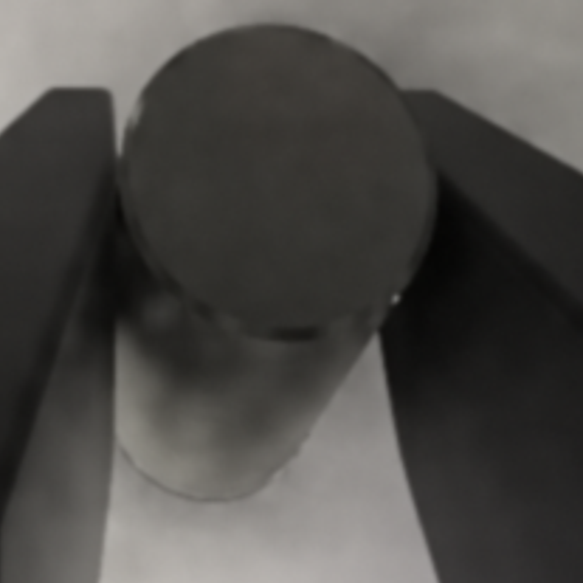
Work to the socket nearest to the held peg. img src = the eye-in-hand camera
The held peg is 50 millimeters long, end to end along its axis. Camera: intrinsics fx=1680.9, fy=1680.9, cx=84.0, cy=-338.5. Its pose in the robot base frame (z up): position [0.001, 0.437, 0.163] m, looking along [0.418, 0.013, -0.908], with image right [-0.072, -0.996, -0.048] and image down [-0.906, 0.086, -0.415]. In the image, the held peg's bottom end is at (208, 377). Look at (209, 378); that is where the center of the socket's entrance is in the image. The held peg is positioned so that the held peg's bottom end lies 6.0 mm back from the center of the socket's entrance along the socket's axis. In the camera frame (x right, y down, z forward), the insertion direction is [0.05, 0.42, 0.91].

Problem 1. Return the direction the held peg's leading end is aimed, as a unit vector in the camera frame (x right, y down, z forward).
[-0.01, 0.56, 0.83]
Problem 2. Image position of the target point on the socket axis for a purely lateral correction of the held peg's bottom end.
(211, 376)
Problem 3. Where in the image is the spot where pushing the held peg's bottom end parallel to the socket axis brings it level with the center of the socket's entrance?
(207, 379)
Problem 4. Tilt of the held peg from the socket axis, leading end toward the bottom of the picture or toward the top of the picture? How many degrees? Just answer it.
Down, 10°
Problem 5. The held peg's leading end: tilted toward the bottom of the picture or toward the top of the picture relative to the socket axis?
Down
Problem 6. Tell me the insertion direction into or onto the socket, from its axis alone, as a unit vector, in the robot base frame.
[0.00, 0.00, -1.00]
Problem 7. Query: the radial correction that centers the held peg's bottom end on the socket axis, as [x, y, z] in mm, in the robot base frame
[0.0, -0.2, 0.0]
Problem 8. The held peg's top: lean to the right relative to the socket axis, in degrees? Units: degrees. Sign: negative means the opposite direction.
3
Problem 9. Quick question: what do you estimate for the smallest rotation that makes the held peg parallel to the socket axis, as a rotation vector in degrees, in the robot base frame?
[-4, -9, 0]
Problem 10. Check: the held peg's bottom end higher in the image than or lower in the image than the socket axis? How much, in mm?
Lower, 0.1 mm
